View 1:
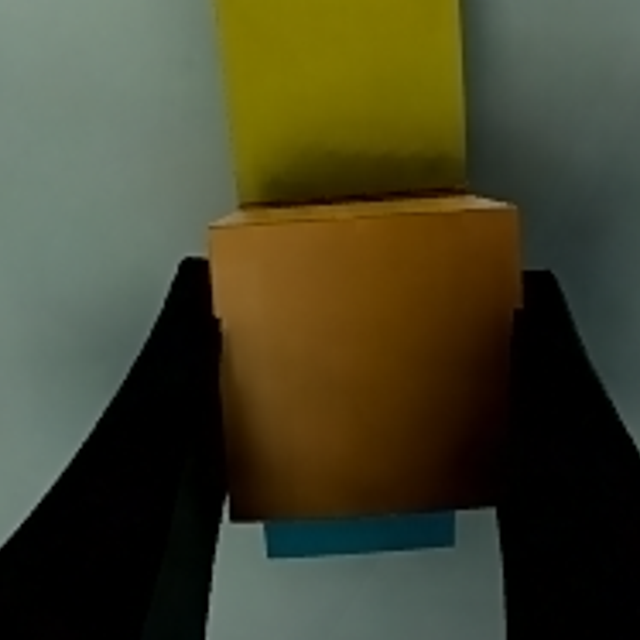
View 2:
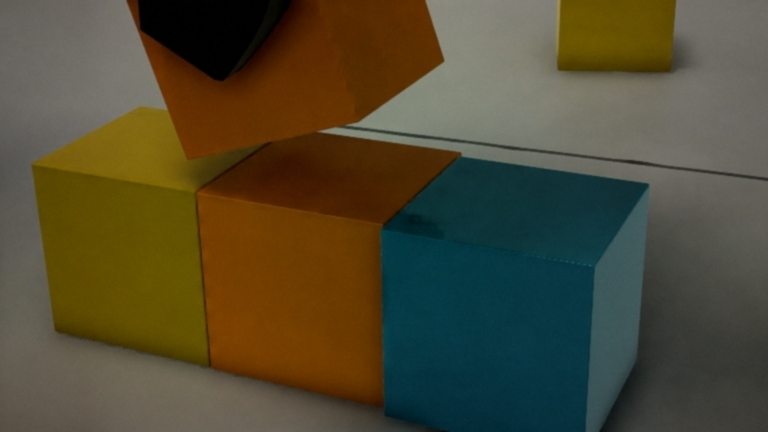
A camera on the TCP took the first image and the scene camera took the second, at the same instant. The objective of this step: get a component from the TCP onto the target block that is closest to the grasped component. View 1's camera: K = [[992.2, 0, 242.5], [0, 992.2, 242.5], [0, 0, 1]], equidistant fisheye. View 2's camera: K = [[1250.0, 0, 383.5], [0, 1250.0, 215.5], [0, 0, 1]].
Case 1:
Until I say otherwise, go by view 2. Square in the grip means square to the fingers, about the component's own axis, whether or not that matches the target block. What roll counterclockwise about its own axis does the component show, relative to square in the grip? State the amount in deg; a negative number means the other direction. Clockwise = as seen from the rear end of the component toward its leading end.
5
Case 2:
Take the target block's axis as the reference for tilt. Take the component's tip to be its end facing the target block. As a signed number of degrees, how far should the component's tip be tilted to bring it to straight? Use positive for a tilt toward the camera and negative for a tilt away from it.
-9°
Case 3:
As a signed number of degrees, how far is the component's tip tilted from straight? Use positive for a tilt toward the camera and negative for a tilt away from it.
+9°
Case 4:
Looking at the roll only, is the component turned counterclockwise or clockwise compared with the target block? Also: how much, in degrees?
clockwise, 1°
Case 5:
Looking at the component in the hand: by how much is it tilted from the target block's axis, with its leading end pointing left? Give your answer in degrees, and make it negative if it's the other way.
-17
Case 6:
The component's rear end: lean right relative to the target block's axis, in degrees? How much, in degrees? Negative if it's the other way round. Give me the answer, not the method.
-17
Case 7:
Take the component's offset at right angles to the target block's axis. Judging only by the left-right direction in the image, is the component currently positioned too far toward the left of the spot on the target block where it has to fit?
Yes
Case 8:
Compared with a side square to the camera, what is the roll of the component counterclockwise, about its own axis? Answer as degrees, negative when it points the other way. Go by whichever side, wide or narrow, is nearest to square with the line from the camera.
-33
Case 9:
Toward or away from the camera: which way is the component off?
Away from the camera
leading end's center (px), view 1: [361, 322]
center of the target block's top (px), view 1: [359, 301]
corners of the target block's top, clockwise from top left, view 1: [235, 205], [468, 186], [471, 387], [259, 403]
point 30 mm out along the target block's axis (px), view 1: [369, 389]
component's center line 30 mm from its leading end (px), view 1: [369, 356]
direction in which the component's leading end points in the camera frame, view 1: [0.08, -0.08, 0.99]
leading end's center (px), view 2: [319, 110]
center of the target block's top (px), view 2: [333, 171]
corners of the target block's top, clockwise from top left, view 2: [194, 192], [292, 127], [463, 151], [384, 224]
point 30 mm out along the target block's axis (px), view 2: [328, 26]
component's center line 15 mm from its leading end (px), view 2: [294, 38]
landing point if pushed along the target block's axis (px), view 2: [321, 170]
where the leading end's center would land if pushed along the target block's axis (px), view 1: [357, 288]
